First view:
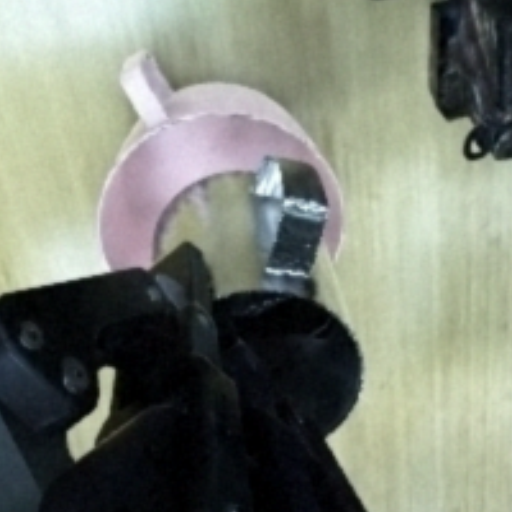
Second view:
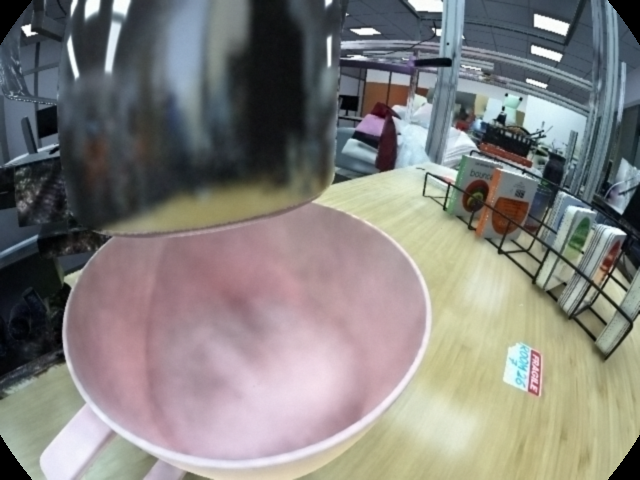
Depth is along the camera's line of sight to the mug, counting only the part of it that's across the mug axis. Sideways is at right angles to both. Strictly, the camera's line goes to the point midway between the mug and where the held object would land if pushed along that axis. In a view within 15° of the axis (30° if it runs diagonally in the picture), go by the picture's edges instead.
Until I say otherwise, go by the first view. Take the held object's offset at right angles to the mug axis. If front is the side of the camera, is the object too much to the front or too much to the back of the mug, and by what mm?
Too much to the front, 7.1 mm.
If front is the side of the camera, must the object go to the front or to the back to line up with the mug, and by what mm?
To the back, 7.1 mm.
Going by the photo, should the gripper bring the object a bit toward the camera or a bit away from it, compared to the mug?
A bit away from the camera, 7.1 mm.
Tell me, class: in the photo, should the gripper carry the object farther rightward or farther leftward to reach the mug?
It should carry it farther leftward.
